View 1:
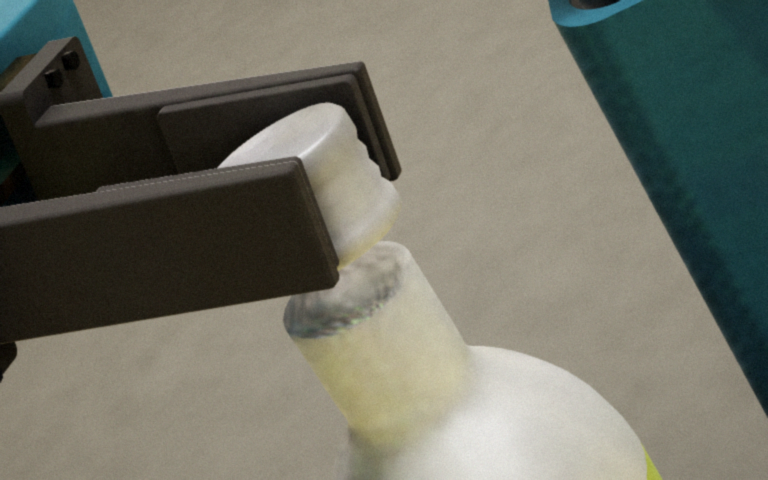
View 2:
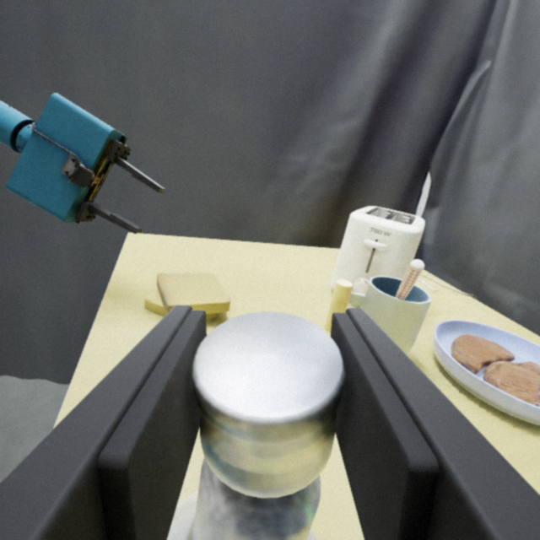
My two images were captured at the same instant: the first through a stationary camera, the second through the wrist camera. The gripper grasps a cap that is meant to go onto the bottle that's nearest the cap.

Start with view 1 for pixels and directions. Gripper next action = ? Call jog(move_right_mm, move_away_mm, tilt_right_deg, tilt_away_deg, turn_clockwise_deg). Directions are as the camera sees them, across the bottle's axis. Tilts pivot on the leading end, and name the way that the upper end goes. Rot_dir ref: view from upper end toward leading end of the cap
jog(-2.9, 1.4, 0, -11, 0)

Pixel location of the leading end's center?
(337, 245)

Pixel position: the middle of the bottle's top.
(347, 290)

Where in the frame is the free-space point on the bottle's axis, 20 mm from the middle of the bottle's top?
(295, 209)

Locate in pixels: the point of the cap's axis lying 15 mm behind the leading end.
(293, 179)

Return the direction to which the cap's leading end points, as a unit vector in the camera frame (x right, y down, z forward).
[0.51, 0.80, 0.31]

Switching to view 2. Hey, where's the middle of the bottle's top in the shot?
(261, 472)

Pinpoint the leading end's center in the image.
(267, 429)

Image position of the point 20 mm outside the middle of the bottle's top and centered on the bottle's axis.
(277, 405)

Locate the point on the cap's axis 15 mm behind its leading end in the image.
(268, 380)

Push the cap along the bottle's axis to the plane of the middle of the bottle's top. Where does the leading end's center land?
(260, 459)

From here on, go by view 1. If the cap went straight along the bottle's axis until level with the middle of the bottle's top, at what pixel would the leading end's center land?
(362, 284)

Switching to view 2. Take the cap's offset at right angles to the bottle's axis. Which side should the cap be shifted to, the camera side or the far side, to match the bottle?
The camera side, 3.0 mm.

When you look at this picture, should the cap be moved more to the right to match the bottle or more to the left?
right
